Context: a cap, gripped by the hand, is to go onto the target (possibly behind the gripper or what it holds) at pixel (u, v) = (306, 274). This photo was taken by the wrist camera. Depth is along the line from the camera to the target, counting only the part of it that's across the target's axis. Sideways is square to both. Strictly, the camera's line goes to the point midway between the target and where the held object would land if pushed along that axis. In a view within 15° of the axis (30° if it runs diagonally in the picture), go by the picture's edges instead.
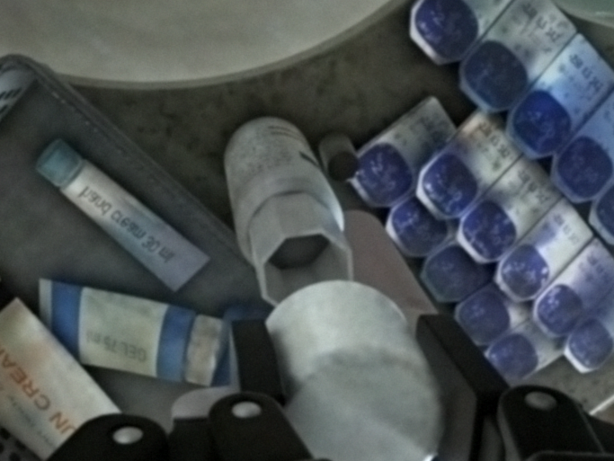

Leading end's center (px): [332, 349]
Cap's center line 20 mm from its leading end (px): [347, 392]
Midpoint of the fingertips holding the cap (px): [336, 356]
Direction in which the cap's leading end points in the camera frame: [-0.04, -0.39, 0.92]
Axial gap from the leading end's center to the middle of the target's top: 57.2 mm
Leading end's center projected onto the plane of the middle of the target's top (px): [296, 251]

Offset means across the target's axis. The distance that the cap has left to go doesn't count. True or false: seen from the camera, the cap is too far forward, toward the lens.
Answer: True

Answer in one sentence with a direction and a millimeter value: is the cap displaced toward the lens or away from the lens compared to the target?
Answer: It is displaced 7.8 mm toward the lens.

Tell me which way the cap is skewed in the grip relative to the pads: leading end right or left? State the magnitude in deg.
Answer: 1° right

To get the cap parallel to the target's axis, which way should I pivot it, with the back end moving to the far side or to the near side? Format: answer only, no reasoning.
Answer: Far side
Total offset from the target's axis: 7.8 mm
